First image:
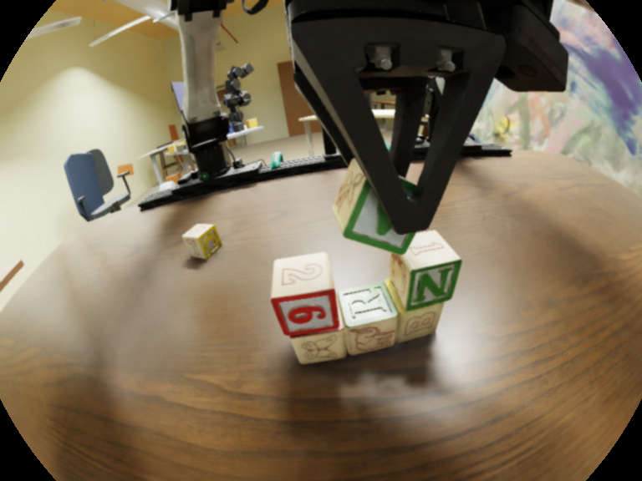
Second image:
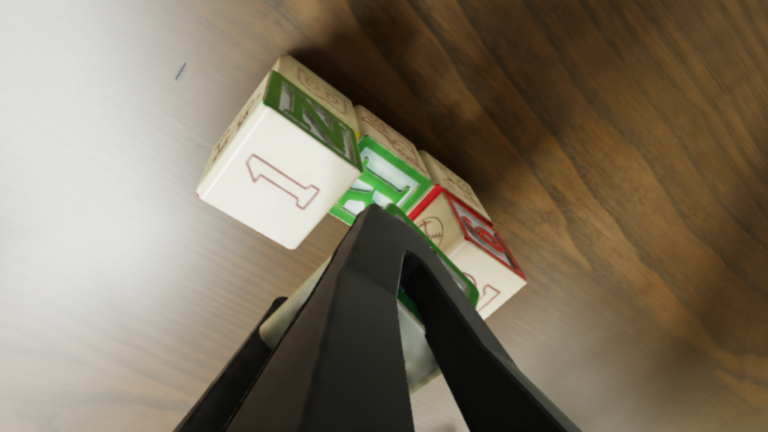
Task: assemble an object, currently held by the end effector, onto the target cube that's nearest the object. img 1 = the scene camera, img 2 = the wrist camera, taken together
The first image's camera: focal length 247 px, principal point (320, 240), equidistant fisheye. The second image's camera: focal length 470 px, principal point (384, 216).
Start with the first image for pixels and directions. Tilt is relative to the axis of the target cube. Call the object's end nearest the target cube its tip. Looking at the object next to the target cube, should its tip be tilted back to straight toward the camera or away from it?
Its tip should be tilted back away from the camera.

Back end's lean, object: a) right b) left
a
